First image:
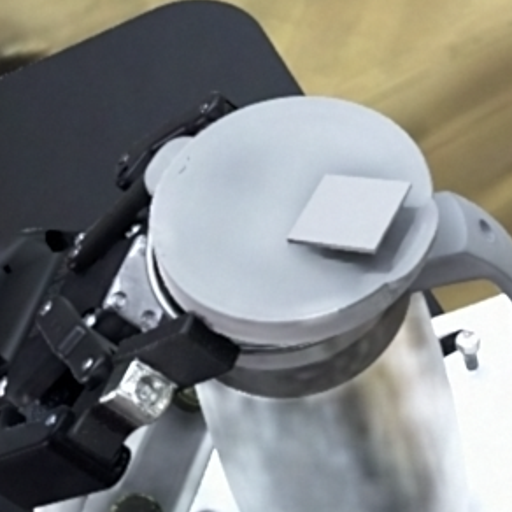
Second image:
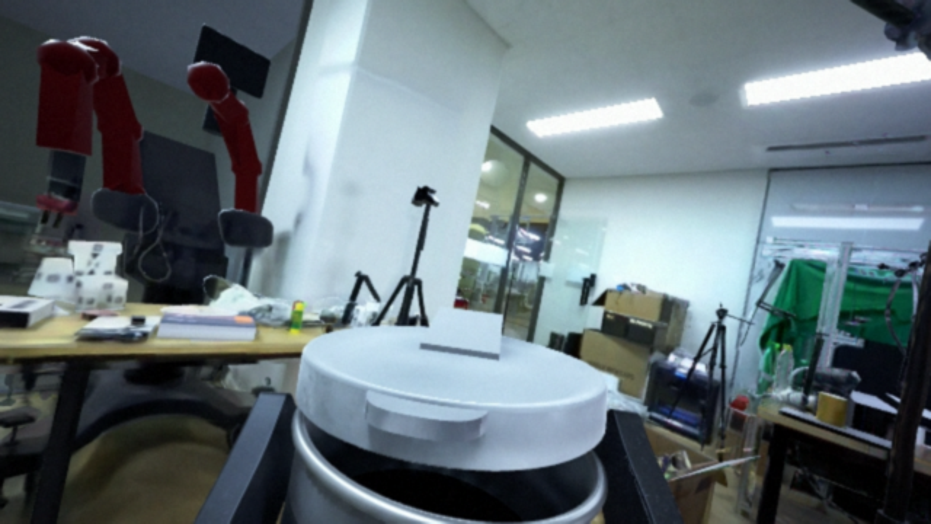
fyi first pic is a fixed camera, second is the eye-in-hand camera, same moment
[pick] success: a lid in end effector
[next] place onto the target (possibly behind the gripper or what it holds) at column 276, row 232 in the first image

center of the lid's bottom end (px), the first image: (296, 225)
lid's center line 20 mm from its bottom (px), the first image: (288, 186)
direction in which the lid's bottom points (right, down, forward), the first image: [0.02, 0.70, 0.72]
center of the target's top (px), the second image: (452, 418)
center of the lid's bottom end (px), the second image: (452, 393)
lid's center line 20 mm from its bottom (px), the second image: (460, 327)
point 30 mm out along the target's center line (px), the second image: (473, 314)
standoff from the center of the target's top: 4.5 mm
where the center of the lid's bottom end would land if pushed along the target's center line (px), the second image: (449, 407)
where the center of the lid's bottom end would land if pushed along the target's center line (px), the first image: (299, 233)
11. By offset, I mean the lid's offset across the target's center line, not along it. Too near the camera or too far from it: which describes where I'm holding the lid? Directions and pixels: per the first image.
Too near the camera.
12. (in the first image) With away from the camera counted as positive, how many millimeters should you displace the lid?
3.1 mm
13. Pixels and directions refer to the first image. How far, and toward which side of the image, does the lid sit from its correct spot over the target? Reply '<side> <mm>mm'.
right 6.5mm
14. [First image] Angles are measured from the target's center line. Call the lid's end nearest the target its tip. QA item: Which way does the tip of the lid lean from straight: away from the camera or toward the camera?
The tip leans 4° toward the camera.
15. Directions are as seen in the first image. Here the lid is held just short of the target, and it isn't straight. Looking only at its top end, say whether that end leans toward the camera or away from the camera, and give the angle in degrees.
Away from the camera, 4°
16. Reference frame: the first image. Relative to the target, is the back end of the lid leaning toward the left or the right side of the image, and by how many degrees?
Toward the right side, 3 degrees
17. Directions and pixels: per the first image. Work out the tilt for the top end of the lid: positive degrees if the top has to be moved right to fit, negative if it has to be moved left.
-3°
